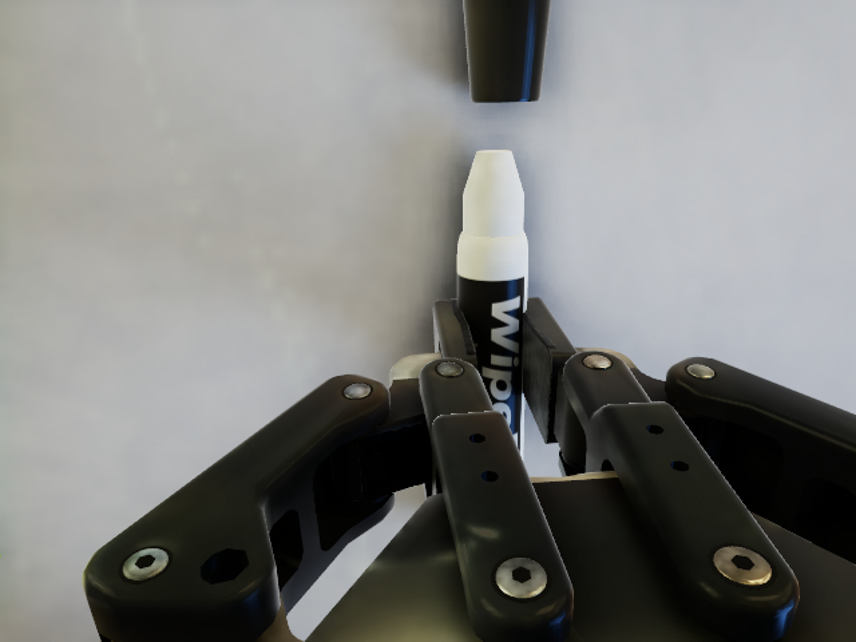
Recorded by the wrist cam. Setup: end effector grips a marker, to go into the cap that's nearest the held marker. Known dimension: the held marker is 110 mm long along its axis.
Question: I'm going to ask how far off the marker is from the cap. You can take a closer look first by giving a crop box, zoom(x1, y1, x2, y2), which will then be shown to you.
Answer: zoom(380, 0, 740, 360)
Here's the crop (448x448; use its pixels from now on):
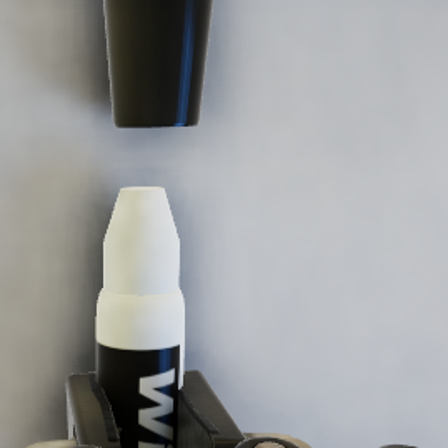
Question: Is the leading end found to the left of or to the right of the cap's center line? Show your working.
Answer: Leading end at (142, 188), cap at (156, 124)
Gap along the axis ≈ 11.2 mm
Pushed straight in, it lands at (143, 124)
Its miss has a component of 12.9 px left
Scale that way ≈ 5.6 px/mm
Offset = 12.9 / 5.6 = 2.3 mm
So: Left
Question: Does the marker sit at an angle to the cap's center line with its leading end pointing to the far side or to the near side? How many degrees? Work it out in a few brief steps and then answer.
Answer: Leading end at (142, 188)
50 mm back along its center line: (137, 439)
If it were straight, that would be at (138, 437)
The difference has a component of 2.7 px to the near side
At about 1.92 px/mm, that's 2.7 / 1.92 = 1.4 mm
Its tail end leans asin(1.4 / 50) = 2° that way, so its leading end points to the far side
So: Far side, 2°
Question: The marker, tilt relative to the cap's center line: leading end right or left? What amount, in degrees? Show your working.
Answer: Leading end at (142, 188)
50 mm back along its center line: (137, 439)
If it were straight, that would be at (138, 437)
The difference has a component of 0.5 px left
At about 4.88 px/mm, that's 0.5 / 4.88 = 0.1 mm
Its tail end leans asin(0.1 / 50) = 0° that way
So: 0°
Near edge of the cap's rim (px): (156, 125)
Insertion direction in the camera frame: [-0.02, -0.94, -0.35]
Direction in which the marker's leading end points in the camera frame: [-0.02, -0.95, -0.32]
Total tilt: 2°
